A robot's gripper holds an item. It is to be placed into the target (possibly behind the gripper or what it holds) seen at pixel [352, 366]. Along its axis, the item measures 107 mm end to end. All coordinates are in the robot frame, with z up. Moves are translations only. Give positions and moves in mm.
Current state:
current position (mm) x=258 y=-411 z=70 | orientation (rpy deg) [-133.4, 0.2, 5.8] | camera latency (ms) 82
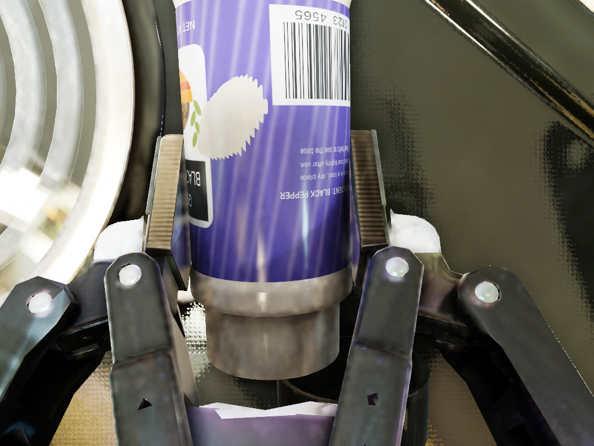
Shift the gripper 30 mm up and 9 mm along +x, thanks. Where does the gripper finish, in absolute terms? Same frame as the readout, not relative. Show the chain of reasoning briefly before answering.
Now at x=258 y=-411 z=70
Move by x=9 y=0 z=30
x: 258 + 9 = 267
y: -411 + 0 = -411
z: 70 + 30 = 100
So: x=267 y=-411 z=100
